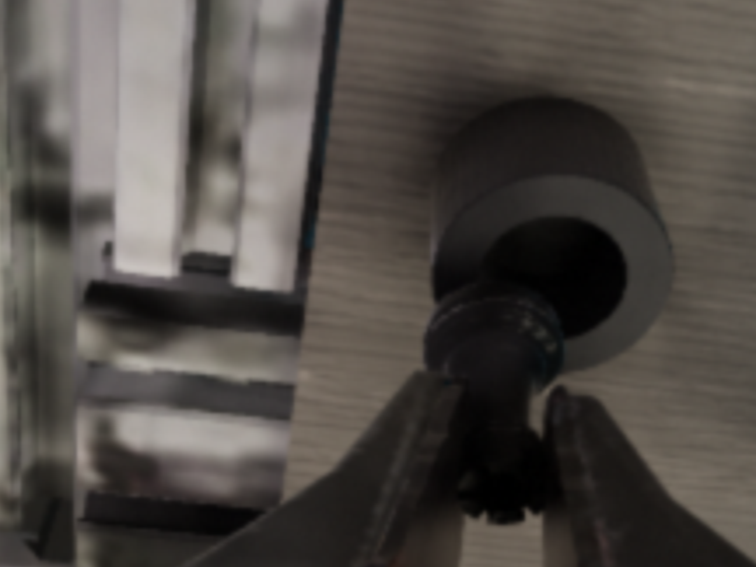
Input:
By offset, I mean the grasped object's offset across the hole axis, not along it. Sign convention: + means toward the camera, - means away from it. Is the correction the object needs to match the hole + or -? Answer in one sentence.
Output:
The correction is +.
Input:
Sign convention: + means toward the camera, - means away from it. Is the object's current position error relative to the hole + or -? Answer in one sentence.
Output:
The error is -.
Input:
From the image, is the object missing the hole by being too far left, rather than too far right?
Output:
Yes
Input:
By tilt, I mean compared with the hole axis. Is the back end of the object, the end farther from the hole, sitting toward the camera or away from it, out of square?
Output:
Away from it
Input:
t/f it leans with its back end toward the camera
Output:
false
